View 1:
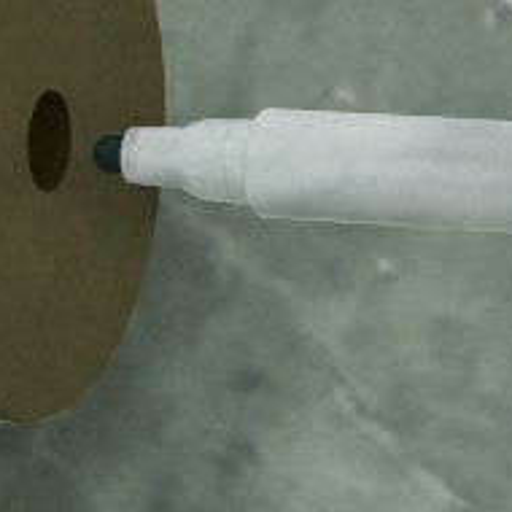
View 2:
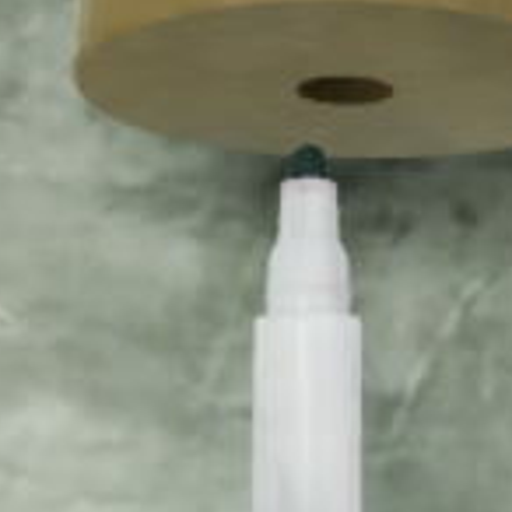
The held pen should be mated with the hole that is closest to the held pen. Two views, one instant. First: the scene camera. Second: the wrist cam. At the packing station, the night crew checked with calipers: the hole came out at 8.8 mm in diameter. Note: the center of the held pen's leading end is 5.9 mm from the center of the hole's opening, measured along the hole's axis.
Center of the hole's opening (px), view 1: [49, 141]
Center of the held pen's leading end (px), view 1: [93, 152]
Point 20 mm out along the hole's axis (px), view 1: [262, 153]
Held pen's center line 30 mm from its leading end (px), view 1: [422, 172]
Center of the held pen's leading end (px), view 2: [308, 145]
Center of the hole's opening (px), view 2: [345, 90]
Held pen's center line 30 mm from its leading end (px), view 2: [306, 483]
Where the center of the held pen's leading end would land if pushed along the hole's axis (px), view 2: [310, 82]
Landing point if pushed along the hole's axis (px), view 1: [30, 149]
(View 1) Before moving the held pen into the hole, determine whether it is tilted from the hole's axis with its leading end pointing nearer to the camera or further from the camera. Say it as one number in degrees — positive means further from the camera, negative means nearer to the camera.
-2
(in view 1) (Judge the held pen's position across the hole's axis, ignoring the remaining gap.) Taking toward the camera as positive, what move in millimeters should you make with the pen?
-3.7 mm
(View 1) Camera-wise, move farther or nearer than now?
Farther
